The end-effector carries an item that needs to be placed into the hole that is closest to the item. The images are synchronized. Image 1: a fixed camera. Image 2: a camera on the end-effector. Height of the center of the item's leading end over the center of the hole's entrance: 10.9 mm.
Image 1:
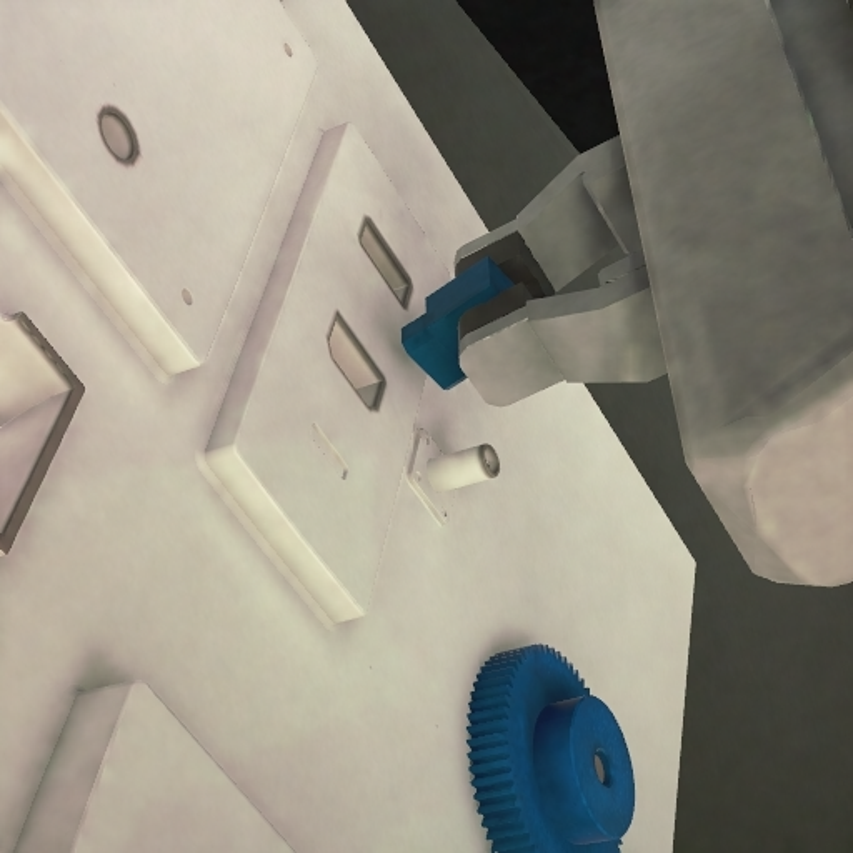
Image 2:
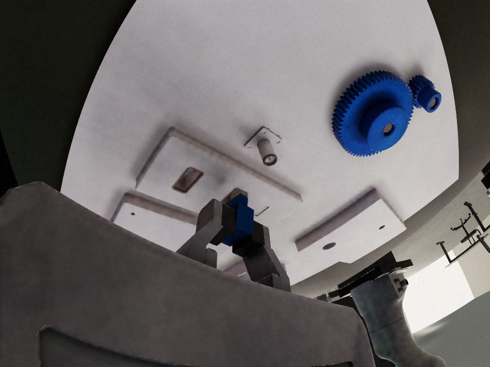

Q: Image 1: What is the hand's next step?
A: Tilt the item's rear end 14° toward the bottom of the picture and 4° toward the viewer, pivoting on its leading end. Shift the item 4.2 mm toward the top of the picture and 11.0 mm toward the viewer. Then guide it straight in.

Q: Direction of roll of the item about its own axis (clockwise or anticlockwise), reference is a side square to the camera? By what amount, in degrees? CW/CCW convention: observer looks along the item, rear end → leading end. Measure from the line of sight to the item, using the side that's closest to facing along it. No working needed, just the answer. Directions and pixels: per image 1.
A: 29° anticlockwise
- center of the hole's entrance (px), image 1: x=356, y=365
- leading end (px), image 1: x=425, y=362
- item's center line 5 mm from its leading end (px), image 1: x=442, y=350
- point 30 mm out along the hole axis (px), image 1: x=475, y=324
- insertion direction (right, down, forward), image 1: [-0.86, 0.27, 0.44]
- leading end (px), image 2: x=237, y=201
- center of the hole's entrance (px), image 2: x=233, y=199
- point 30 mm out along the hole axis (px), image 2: x=240, y=237
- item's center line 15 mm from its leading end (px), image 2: x=234, y=221
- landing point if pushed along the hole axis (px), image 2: x=234, y=188
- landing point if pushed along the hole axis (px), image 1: x=383, y=375
